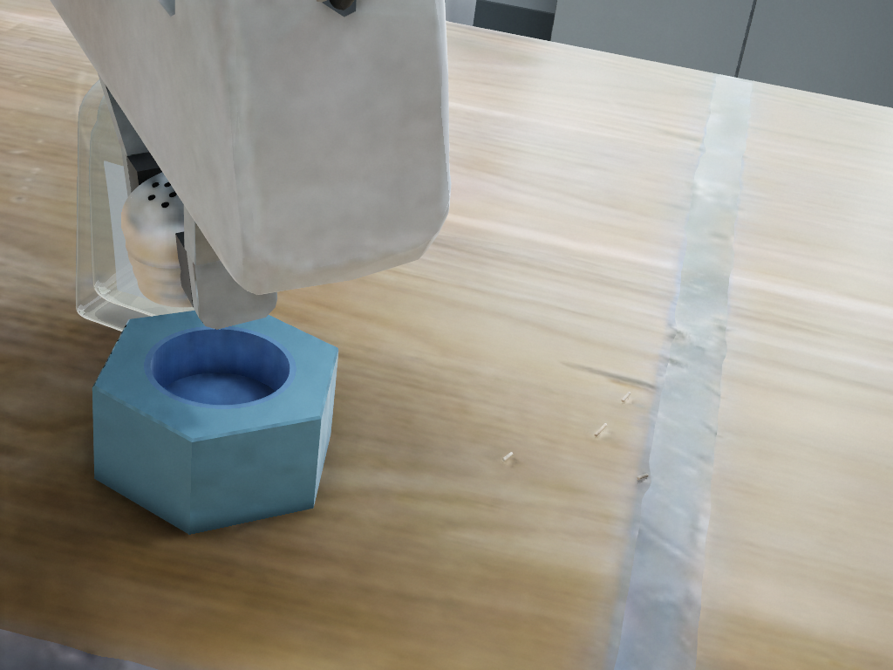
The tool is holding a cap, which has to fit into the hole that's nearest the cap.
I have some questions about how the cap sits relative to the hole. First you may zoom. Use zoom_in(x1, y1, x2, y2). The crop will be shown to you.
zoom_in(70, 110, 350, 390)
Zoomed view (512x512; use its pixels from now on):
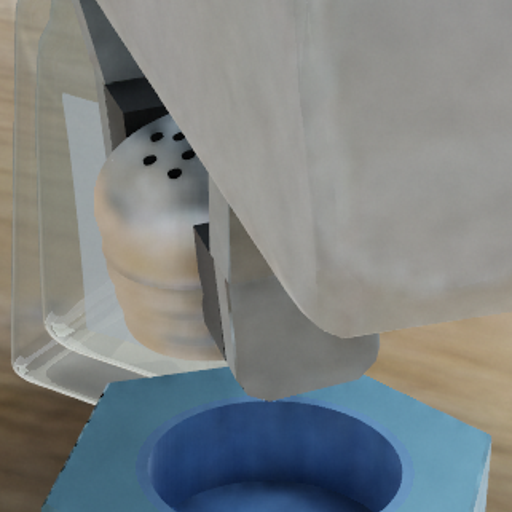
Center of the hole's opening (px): (276, 467)
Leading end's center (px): (247, 284)
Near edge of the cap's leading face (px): (247, 357)
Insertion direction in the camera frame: [-0.12, 0.85, 0.52]
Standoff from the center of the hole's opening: 24.7 mm
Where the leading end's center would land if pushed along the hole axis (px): (242, 443)

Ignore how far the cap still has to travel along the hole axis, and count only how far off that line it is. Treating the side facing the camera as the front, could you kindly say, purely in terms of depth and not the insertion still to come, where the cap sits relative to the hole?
Behind it

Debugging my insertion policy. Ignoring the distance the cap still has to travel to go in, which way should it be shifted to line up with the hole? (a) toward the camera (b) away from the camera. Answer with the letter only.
a

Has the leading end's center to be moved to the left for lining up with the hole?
No

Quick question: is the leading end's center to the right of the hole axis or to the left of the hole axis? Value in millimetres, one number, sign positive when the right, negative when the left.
-4.6

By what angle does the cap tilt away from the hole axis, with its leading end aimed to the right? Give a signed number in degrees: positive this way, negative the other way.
+15

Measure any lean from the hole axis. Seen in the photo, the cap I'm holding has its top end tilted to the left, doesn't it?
Yes
